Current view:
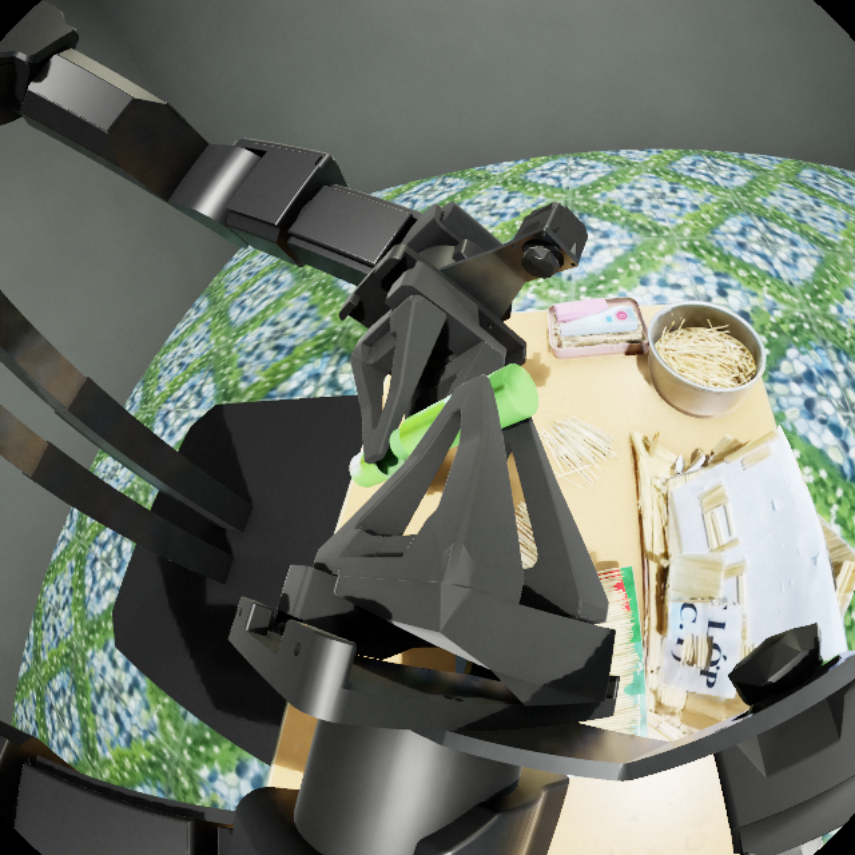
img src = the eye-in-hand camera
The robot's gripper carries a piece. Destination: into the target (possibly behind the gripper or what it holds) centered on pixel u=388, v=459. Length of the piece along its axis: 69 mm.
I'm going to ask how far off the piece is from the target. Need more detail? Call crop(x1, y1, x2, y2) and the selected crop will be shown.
crop(300, 390, 440, 530)
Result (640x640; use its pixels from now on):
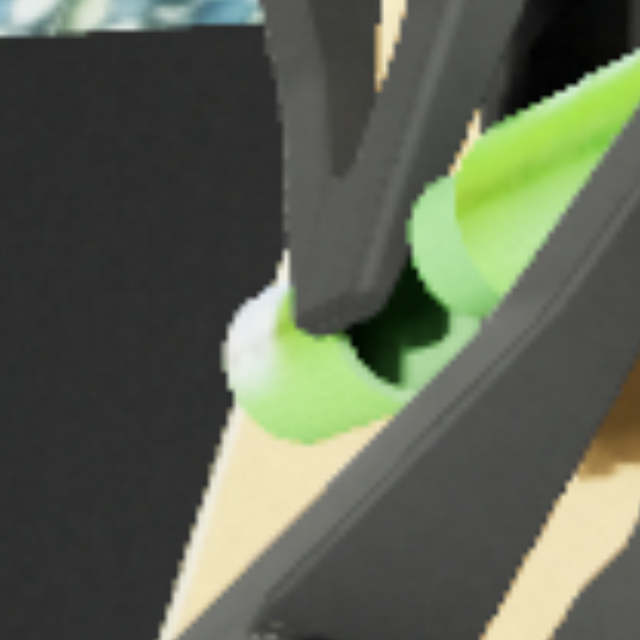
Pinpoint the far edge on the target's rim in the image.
[459, 290]
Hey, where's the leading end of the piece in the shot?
[472, 247]
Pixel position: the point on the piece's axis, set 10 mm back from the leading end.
[534, 218]
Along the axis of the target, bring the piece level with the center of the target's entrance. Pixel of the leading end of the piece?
[376, 294]
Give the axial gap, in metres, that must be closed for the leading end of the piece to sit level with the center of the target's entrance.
0.0181 m
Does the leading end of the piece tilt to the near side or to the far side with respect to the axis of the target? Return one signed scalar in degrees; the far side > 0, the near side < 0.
-1
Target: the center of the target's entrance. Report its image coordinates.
[405, 316]
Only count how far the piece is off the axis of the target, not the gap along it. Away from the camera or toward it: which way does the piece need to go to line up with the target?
away
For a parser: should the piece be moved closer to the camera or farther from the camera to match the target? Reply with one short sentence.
It should be moved farther from the camera.
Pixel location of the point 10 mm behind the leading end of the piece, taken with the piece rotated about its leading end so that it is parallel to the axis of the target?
[532, 218]
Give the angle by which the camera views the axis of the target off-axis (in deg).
36
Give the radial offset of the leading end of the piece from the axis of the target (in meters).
0.0041
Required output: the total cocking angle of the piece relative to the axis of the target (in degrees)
1
